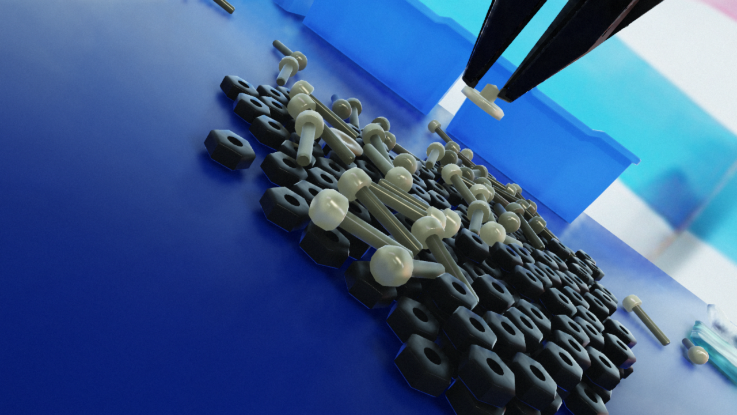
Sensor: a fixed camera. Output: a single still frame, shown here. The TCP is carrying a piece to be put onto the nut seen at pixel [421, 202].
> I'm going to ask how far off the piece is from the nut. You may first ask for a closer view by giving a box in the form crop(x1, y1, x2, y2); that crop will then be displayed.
crop(340, 20, 560, 240)
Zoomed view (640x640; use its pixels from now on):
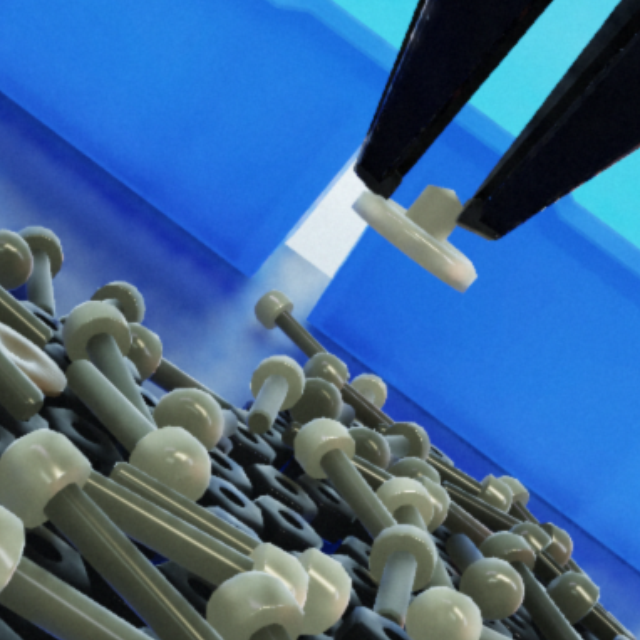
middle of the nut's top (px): (237, 531)
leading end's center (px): (407, 249)
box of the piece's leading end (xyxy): [350, 206, 464, 293]
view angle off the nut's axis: 75°
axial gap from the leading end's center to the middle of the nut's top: 26 mm
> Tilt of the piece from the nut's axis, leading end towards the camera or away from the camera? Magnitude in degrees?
1° away
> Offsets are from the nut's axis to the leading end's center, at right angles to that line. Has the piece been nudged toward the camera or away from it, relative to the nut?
Away from it
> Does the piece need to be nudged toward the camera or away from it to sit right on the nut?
Toward it
